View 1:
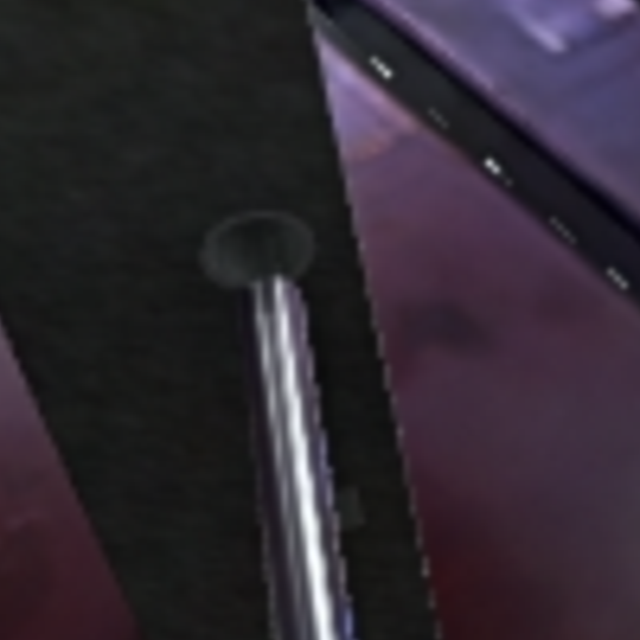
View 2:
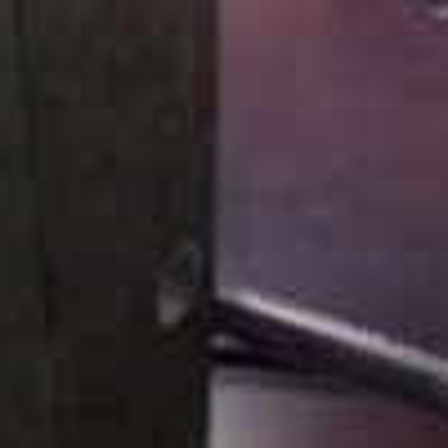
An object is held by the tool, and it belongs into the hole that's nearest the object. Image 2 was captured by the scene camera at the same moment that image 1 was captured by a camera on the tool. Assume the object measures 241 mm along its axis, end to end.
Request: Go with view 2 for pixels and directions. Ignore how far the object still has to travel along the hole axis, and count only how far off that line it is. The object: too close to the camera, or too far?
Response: Too far
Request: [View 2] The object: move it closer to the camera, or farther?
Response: Closer
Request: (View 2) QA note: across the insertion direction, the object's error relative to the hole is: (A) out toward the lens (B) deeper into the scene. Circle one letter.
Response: B
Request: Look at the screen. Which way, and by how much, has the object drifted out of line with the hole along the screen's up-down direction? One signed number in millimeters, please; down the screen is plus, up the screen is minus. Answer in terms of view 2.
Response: +1 mm
